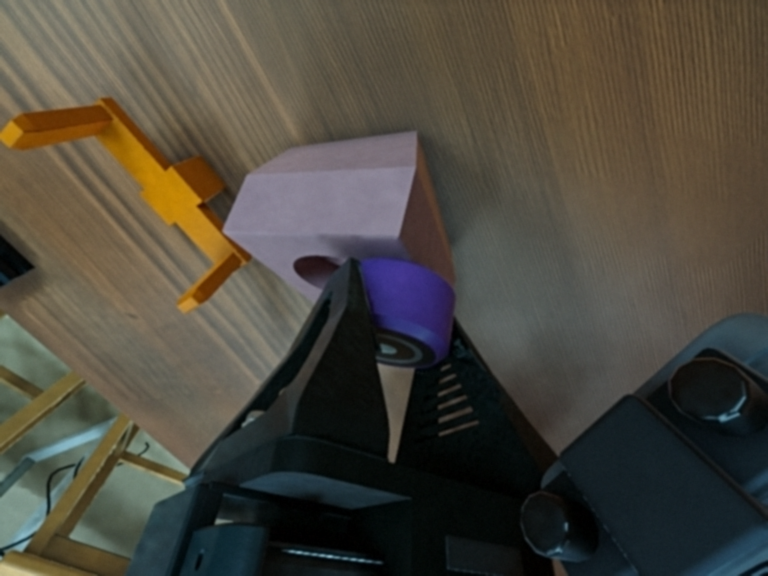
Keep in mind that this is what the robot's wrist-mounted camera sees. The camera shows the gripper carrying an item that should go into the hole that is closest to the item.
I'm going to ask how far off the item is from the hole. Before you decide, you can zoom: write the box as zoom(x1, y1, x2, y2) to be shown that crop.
zoom(210, 90, 600, 480)
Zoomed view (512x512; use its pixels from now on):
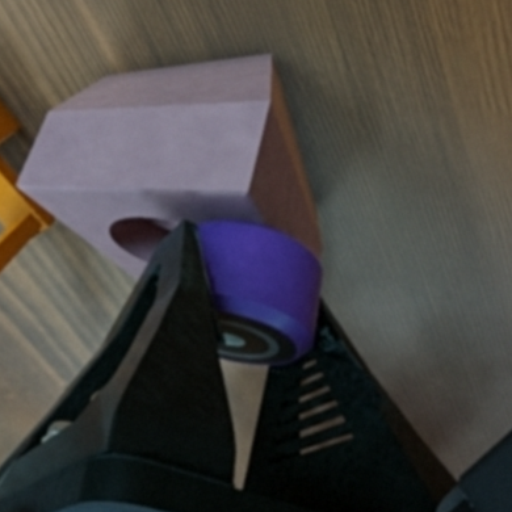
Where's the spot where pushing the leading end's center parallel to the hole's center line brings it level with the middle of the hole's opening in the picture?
x=250, y=247
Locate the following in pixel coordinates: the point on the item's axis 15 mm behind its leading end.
x=238, y=301
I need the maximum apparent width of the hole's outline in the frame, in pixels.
141
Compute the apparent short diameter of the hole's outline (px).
48
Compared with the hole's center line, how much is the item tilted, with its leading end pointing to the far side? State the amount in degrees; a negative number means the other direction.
7
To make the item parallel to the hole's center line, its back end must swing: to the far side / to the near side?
Far side
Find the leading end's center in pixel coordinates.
x=248, y=257
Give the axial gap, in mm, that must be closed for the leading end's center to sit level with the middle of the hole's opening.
3.2 mm
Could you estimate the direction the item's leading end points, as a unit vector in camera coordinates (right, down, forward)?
[0.21, -0.86, 0.47]
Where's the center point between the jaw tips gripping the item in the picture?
x=241, y=273
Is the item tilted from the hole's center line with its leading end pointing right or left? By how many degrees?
0 deg
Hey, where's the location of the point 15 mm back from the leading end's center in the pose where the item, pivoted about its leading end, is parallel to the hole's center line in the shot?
x=237, y=303
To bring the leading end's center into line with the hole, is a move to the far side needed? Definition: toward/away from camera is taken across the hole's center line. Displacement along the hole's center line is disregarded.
Yes
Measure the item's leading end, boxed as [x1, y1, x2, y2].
[179, 216, 318, 290]
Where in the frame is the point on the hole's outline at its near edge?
x=179, y=222
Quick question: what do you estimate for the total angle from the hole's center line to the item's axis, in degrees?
7
